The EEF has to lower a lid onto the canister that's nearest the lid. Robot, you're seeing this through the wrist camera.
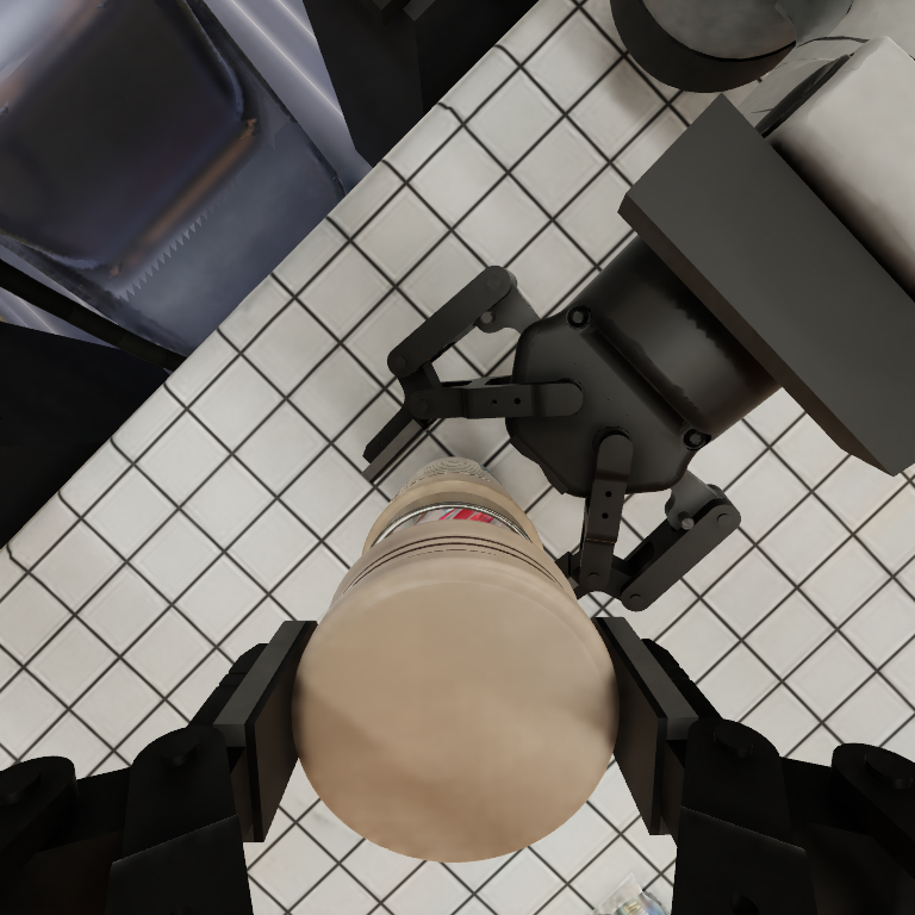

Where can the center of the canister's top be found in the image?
[452, 598]

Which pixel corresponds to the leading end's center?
[454, 643]

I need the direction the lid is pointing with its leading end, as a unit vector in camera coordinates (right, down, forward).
[-0.02, -0.15, 0.99]

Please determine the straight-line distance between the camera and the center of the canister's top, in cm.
15.4 cm

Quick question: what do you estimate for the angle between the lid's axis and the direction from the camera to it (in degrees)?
29°

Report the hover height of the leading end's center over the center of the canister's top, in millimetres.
21.2 mm

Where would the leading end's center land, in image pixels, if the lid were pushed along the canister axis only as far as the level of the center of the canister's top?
[454, 612]

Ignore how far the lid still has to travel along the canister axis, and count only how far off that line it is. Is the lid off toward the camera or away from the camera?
away from the camera

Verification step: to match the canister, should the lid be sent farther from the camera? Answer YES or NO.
NO

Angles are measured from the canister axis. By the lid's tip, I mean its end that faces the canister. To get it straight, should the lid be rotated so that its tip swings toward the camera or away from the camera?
Away from the camera

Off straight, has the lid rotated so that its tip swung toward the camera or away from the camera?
Toward the camera

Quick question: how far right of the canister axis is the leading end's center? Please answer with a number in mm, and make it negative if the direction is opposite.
0.5

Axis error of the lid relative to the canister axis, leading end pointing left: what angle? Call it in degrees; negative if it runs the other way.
1
